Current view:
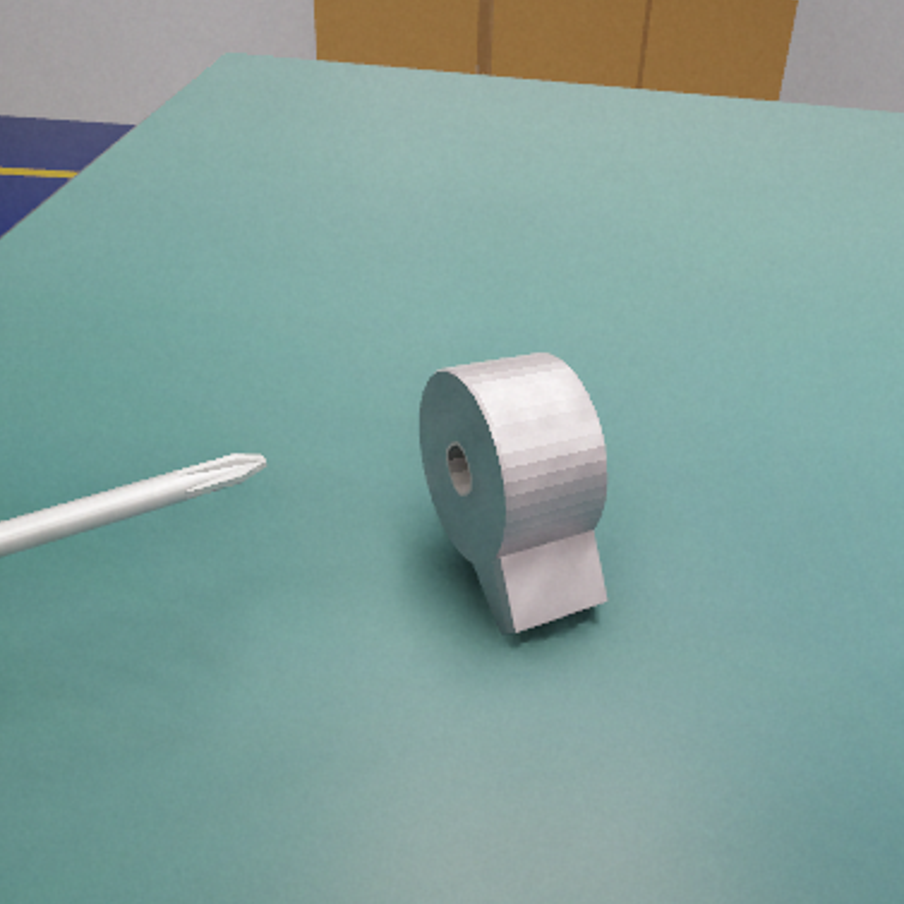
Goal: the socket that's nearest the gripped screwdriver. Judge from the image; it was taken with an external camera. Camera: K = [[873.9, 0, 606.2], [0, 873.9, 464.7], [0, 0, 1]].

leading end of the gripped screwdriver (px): (265, 460)
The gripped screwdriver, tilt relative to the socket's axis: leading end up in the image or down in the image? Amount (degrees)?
5.8° up
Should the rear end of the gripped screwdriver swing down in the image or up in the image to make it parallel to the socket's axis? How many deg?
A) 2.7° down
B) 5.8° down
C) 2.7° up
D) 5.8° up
D
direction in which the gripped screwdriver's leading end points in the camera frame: [0.83, -0.31, 0.46]
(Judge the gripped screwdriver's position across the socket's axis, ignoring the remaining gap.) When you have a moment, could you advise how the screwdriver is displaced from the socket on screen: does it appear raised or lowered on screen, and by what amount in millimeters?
Raised, 7.4 mm
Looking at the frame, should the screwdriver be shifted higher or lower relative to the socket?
Lower
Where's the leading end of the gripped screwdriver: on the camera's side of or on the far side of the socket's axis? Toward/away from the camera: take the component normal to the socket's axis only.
camera's side
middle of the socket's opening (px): (458, 469)
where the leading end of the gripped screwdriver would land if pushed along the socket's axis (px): (463, 421)
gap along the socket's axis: 30.4 mm
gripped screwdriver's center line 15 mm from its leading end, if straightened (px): (146, 484)
